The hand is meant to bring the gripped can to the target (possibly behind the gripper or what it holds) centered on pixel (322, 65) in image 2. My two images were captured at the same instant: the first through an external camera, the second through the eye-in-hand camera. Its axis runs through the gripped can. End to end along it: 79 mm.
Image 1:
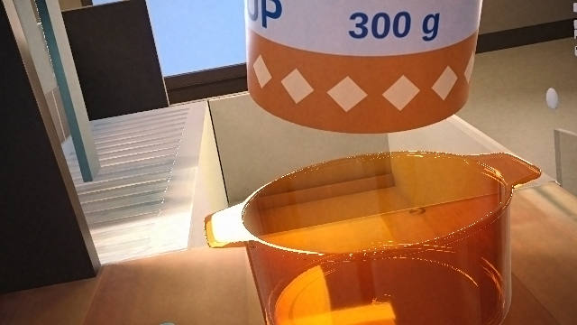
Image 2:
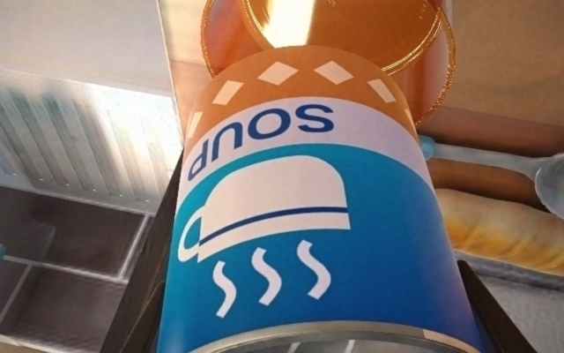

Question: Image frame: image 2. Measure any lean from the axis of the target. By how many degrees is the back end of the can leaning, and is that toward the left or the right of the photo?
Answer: 13.0°, toward the right.
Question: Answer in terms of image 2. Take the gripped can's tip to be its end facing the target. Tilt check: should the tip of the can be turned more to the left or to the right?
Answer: right
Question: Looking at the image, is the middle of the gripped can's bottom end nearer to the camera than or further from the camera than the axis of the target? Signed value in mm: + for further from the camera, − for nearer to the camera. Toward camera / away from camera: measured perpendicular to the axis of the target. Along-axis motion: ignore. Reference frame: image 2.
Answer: -1
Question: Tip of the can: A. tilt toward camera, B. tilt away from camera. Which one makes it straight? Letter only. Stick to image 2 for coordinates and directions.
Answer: A
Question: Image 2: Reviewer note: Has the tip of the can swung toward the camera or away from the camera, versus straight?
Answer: The tip has swung 9.0° away from the camera.
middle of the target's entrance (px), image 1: (369, 193)
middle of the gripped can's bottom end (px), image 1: (357, 83)
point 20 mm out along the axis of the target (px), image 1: (361, 132)
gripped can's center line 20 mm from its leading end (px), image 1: (360, 17)
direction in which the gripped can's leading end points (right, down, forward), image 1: [0.01, 0.86, 0.51]
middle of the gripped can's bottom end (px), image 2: (299, 141)
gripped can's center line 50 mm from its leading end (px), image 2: (311, 288)
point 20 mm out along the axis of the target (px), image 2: (311, 107)
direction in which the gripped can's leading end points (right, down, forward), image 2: [-0.03, -0.72, 0.70]
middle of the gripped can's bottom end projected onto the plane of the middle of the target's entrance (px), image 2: (319, 63)
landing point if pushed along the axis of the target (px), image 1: (371, 192)
